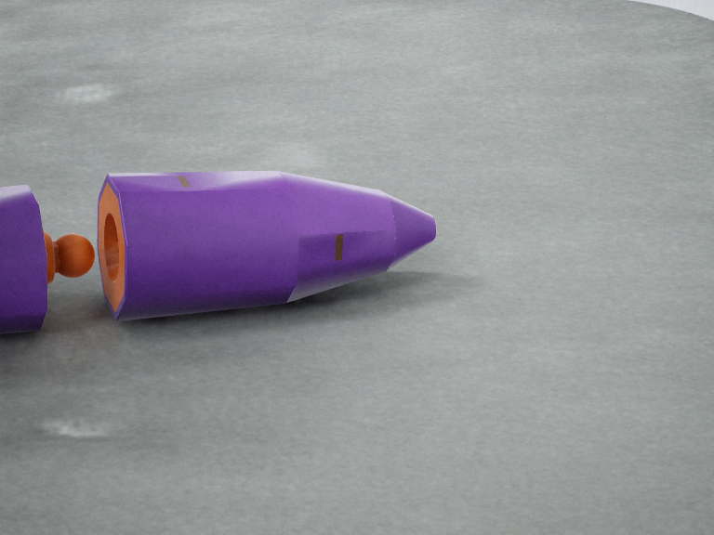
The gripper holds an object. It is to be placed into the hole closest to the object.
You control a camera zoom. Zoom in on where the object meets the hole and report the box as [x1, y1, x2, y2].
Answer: [0, 170, 160, 330]
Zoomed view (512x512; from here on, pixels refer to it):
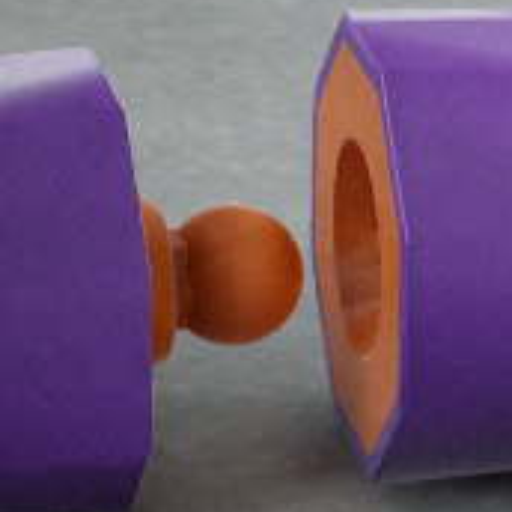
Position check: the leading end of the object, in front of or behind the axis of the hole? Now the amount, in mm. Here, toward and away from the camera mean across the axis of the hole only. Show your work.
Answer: Leading end at (302, 269), hole at (358, 247)
Gap along the axis ≈ 4.4 mm
Pushed straight in, it lands at (357, 265)
Its miss has a component of 2.3 px away from the viewer
Scale that way ≈ 2.58 px/mm
Offset = 2.3 / 2.58 = 0.9 mm
Final answer: Behind, 0.9 mm
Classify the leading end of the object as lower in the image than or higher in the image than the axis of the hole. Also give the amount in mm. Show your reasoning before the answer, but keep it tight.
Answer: Leading end at (302, 269), hole at (358, 247)
Gap along the axis ≈ 4.4 mm
Pushed straight in, it lands at (357, 265)
Its miss has a component of 17.8 px toward the bottom of the picture
Scale that way ≈ 12.92 px/mm
Offset = 17.8 / 12.92 = 1.4 mm
Final answer: Lower, 1.4 mm
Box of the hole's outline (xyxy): [335, 141, 380, 353]
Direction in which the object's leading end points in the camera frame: [0.96, -0.08, 0.28]
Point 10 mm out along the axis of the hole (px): (230, 256)
